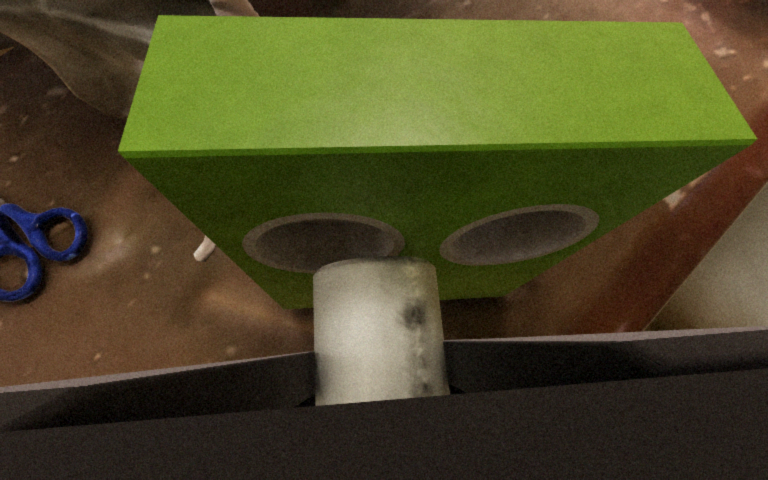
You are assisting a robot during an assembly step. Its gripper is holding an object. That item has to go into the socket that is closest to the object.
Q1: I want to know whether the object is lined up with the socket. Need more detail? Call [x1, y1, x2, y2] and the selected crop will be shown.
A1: [180, 80, 520, 420]
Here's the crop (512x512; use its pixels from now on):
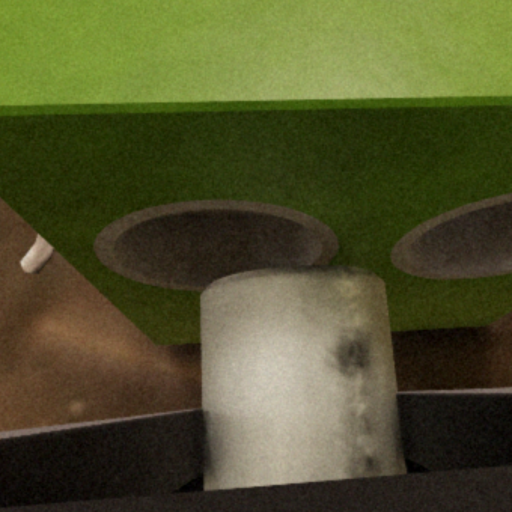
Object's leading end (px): [292, 284]
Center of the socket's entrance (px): [221, 255]
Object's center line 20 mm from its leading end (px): [300, 395]
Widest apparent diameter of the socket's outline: 208 px
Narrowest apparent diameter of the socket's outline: 78 px
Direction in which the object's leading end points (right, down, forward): [-0.07, -0.96, 0.26]
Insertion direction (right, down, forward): [-0.07, -0.92, 0.39]
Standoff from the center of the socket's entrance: 3.1 mm
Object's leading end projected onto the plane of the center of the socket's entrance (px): [291, 268]
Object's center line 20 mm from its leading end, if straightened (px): [300, 394]
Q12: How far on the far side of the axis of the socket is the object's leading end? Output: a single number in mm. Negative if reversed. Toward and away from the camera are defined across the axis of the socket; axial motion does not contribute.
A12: 8.0
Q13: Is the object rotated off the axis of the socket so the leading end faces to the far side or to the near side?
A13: Near side
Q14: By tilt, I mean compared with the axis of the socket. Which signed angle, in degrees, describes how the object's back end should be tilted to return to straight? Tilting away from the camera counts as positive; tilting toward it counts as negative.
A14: -8°
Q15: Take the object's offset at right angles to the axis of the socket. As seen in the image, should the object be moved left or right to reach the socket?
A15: Left
